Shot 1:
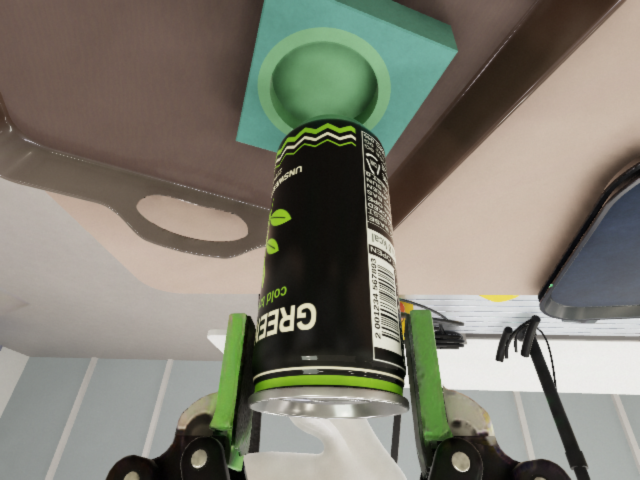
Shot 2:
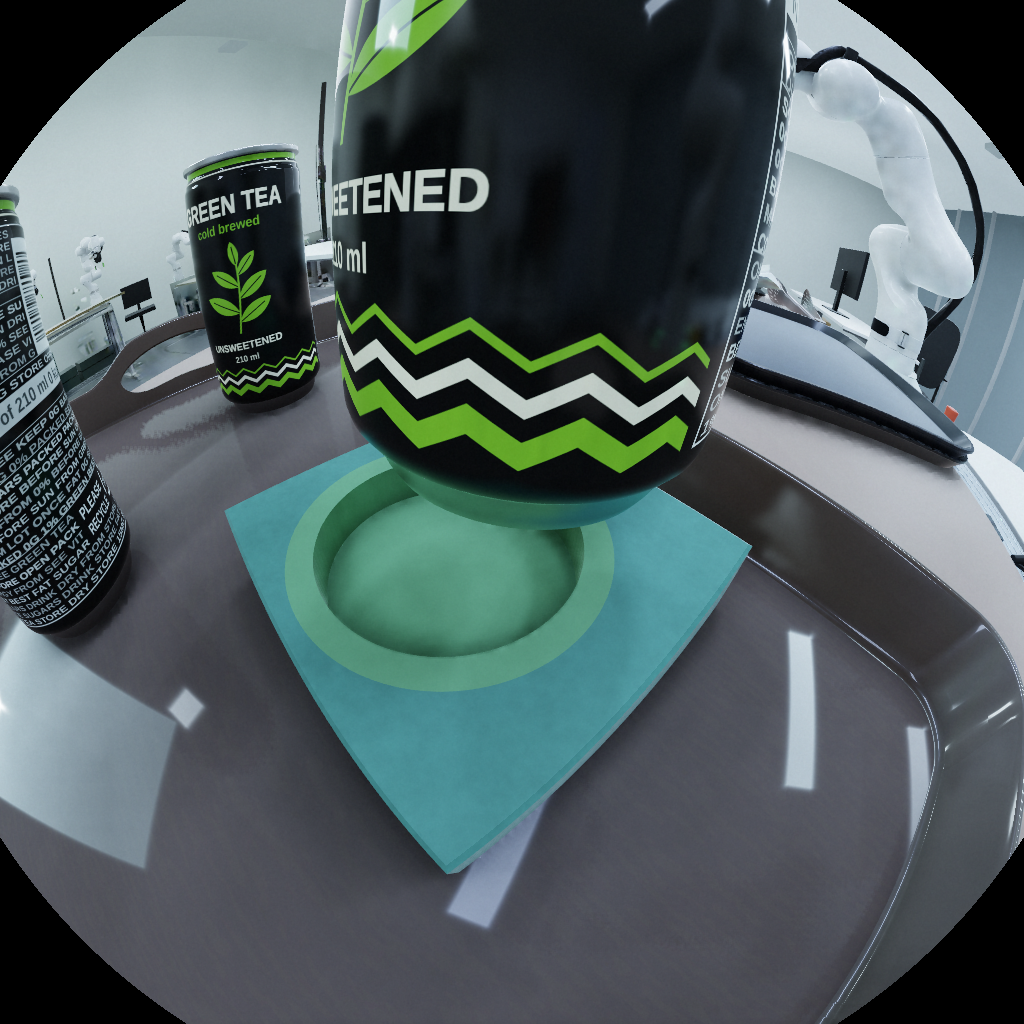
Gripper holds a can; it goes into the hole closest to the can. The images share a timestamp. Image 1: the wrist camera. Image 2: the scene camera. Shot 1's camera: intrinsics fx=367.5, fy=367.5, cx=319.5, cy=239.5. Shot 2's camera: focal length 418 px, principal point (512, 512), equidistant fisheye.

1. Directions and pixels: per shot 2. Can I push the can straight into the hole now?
Not yet. Swing the can's tail end 2° to the left, pivoting on its leading end. Move the can 14 mm to the left and 3 mm away from the viewer. Then push it straight in.
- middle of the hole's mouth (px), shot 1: (323, 95)
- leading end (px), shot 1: (330, 148)
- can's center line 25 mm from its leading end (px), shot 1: (330, 187)
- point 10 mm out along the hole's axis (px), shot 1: (322, 108)
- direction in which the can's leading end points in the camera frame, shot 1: [0.02, -0.85, 0.52]
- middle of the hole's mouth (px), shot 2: (446, 534)
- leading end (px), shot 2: (523, 437)
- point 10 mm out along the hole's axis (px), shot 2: (443, 495)
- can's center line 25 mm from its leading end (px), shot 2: (542, 279)
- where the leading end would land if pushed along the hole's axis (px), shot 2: (515, 544)
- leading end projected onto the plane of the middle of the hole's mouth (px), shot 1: (332, 117)
